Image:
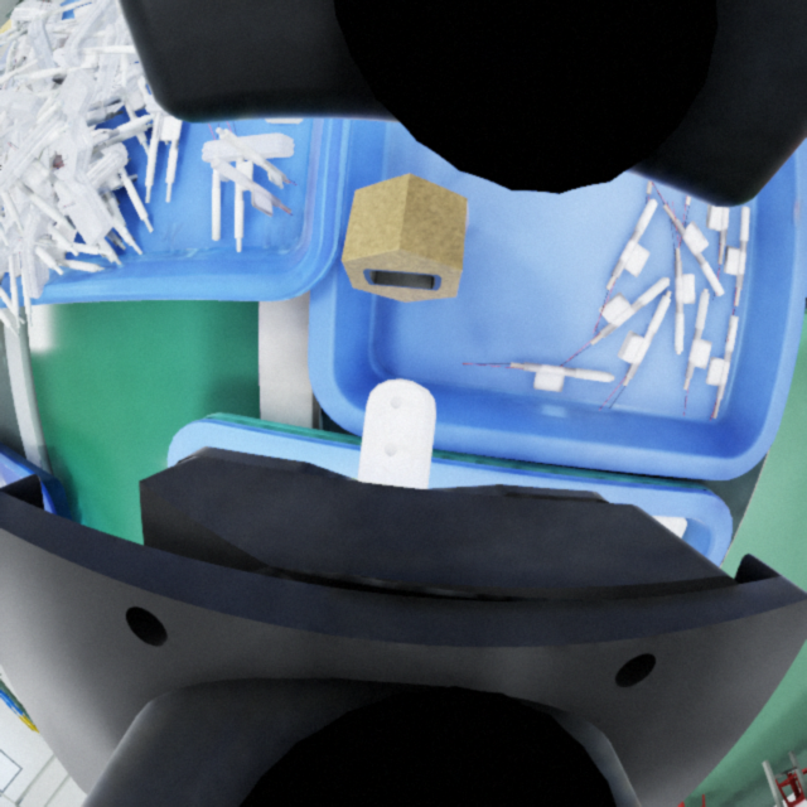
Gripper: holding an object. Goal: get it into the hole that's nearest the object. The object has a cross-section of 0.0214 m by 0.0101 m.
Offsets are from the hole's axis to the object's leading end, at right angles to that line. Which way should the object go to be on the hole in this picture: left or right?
left

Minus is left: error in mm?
4.9 mm

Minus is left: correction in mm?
-4.9 mm

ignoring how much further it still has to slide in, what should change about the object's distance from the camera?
make it farther
